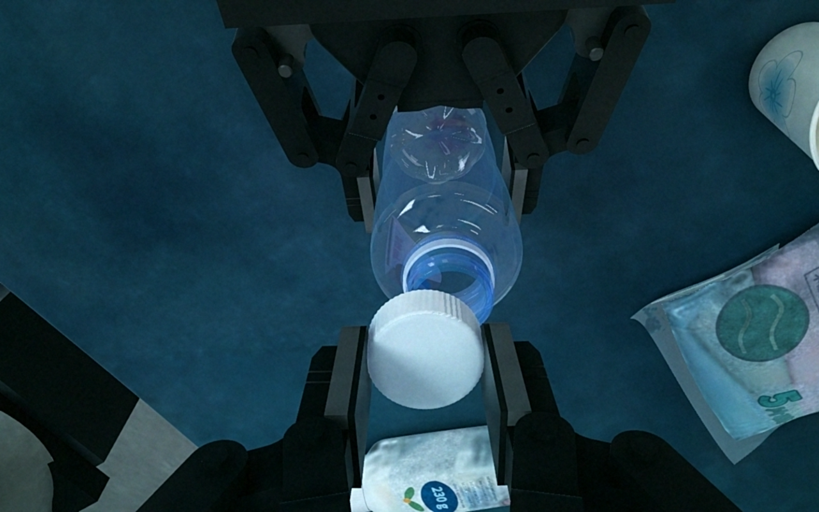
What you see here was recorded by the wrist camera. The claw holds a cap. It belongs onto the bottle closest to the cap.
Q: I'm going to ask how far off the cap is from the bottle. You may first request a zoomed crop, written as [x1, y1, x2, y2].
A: [310, 210, 590, 490]
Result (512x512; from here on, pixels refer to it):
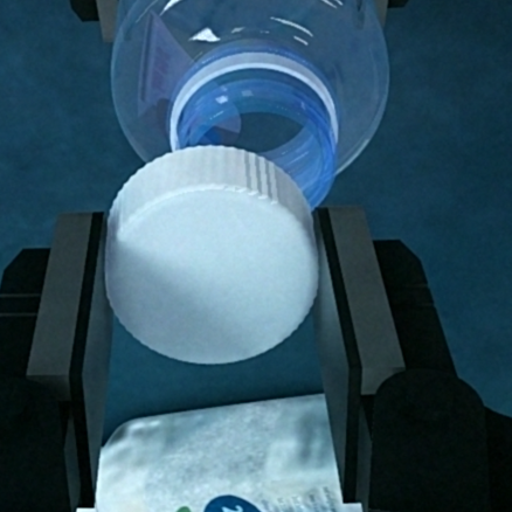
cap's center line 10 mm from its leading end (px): [211, 273]
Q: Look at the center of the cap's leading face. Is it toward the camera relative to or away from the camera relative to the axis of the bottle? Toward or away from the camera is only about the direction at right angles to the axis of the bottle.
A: toward
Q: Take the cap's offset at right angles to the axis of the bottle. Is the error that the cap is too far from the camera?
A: No
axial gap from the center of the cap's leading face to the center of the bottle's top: 30 mm
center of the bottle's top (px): [256, 170]
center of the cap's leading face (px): [210, 235]
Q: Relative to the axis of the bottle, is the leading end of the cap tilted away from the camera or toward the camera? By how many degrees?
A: 4° away
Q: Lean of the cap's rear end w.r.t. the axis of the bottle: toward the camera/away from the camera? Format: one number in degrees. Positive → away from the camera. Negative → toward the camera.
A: -4
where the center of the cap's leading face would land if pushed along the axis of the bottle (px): [208, 132]
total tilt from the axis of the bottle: 4°
